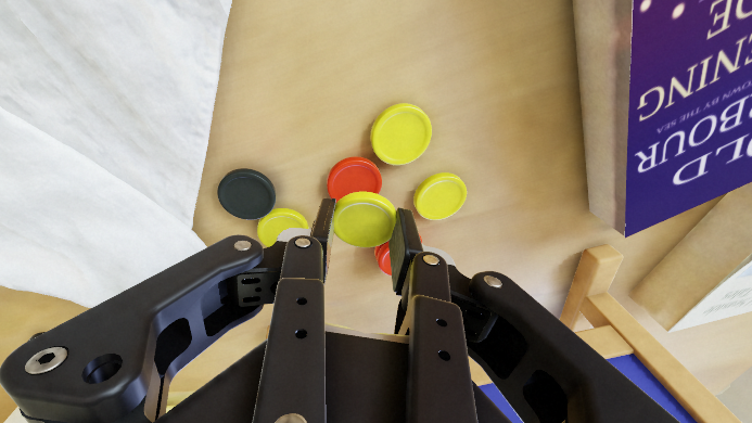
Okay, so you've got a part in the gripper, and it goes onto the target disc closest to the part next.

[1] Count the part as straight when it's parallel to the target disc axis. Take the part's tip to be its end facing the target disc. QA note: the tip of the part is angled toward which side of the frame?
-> Right
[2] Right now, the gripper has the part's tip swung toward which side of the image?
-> Right
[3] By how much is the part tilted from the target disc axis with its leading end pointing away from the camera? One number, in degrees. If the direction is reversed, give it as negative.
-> -2
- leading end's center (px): (364, 217)
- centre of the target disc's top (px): (354, 186)
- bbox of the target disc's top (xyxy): [327, 160, 382, 209]
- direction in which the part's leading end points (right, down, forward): [0.10, -0.67, 0.74]
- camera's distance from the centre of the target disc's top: 16.8 cm
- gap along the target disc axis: 31.2 mm
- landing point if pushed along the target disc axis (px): (356, 185)
